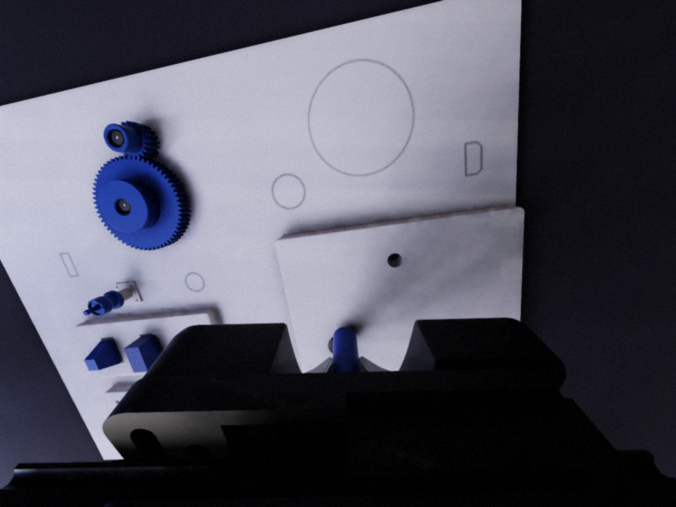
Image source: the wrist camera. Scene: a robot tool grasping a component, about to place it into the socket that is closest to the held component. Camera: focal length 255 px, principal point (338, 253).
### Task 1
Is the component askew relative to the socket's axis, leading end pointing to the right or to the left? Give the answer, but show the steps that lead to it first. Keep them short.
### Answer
Leading end at (344, 336)
30 mm back along its center line: (346, 369)
If it were straight, that would be at (341, 367)
The difference has a component of 5.3 px to the right
At about 1.76 px/mm, that's 5.3 / 1.76 = 3.0 mm
Its back end leans asin(3.0 / 30) = 6° that way, so its leading end points to the left
Answer: Left

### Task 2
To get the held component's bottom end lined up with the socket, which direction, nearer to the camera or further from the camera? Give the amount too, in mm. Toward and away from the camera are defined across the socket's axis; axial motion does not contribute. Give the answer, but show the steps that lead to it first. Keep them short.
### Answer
Leading end at (344, 336), socket at (339, 346)
Gap along the axis ≈ 4.0 mm
Pushed straight in, it lands at (345, 332)
Its miss has a component of 13.7 px nearer to the camera
Scale that way ≈ 1.23 px/mm
Offset = 13.7 / 1.23 = 11.1 mm
Answer: Further, 11.1 mm
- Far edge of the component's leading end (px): (343, 345)
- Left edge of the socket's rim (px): (328, 344)
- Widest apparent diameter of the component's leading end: 23 px
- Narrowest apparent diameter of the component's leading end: 19 px
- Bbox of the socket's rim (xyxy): [328, 335, 351, 356]
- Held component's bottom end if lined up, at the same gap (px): (339, 349)
